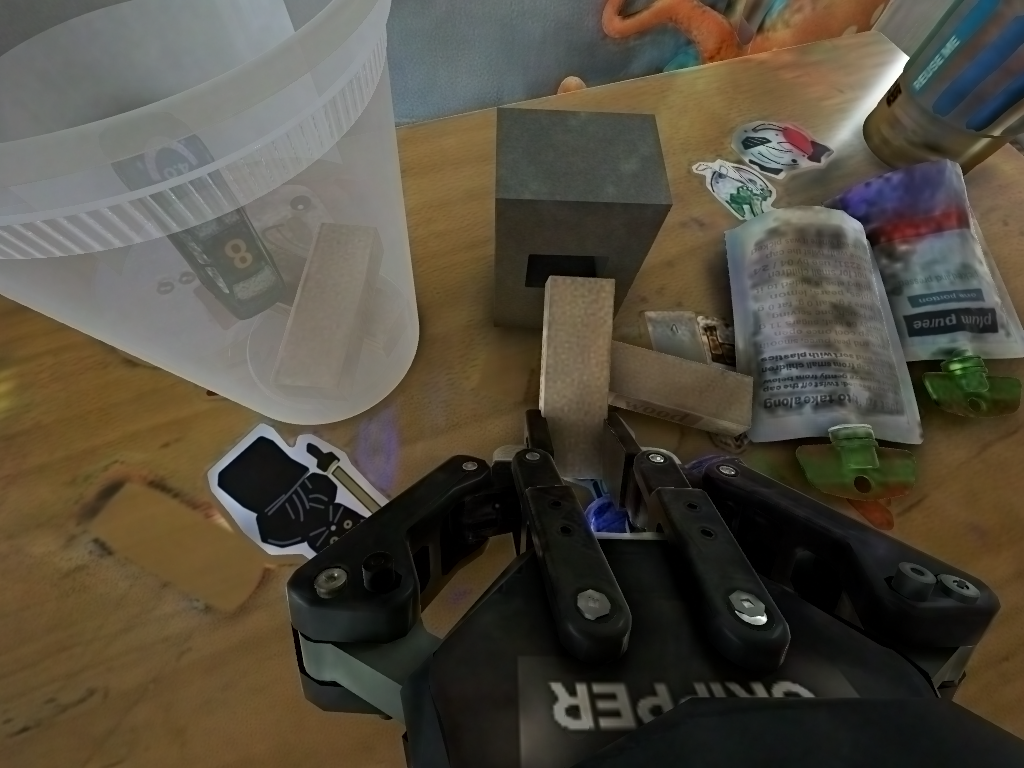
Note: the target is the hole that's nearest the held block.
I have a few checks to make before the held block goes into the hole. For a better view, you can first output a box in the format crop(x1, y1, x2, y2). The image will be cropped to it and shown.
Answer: crop(410, 220, 770, 580)
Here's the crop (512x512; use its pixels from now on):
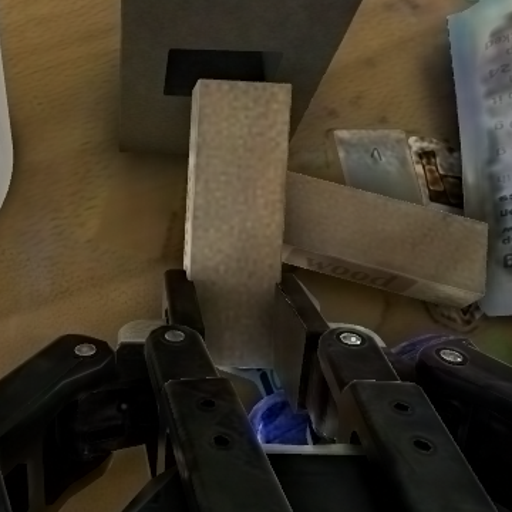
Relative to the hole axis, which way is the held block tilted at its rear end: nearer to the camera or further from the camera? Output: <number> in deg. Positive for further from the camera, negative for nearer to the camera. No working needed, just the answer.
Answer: 24.5
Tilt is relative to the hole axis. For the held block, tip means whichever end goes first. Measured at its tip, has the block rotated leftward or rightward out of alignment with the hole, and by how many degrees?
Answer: Rightward, 7.1°
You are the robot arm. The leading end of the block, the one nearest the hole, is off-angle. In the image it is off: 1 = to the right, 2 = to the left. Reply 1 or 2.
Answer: 1
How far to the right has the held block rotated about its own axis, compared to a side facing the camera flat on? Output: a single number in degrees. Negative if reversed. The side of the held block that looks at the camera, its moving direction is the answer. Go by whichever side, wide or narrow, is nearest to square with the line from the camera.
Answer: 10.1
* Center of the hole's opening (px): (220, 74)
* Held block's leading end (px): (240, 86)
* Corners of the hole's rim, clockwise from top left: (168, 48), (284, 52), (266, 98), (163, 95)
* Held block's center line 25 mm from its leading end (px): (235, 178)
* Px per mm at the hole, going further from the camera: 2.3
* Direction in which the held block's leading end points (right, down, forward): [0.05, -1.00, -0.04]
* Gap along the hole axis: 5 mm
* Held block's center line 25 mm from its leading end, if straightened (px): (246, 167)
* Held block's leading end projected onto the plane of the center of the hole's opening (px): (239, 72)
